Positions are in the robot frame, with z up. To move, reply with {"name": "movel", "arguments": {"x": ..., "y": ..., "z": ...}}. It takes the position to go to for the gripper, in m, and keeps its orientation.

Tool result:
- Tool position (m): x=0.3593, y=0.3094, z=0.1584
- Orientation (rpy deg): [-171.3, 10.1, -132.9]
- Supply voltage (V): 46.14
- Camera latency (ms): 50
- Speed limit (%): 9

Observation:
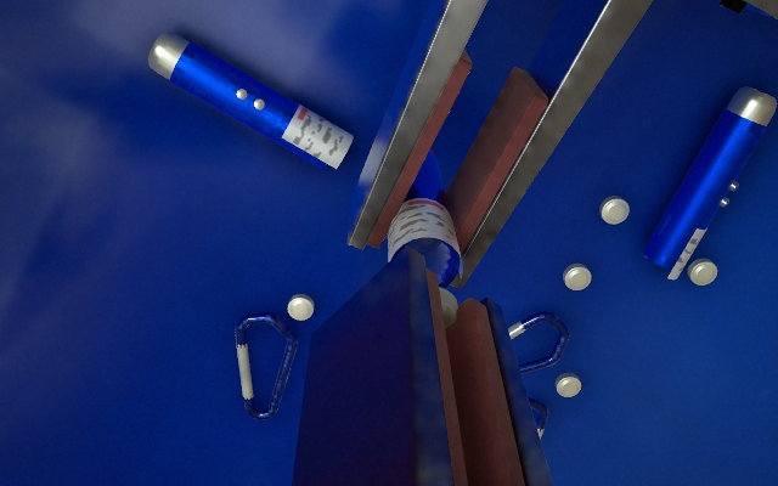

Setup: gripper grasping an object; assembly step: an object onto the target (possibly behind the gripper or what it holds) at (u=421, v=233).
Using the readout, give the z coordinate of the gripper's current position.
0.1584
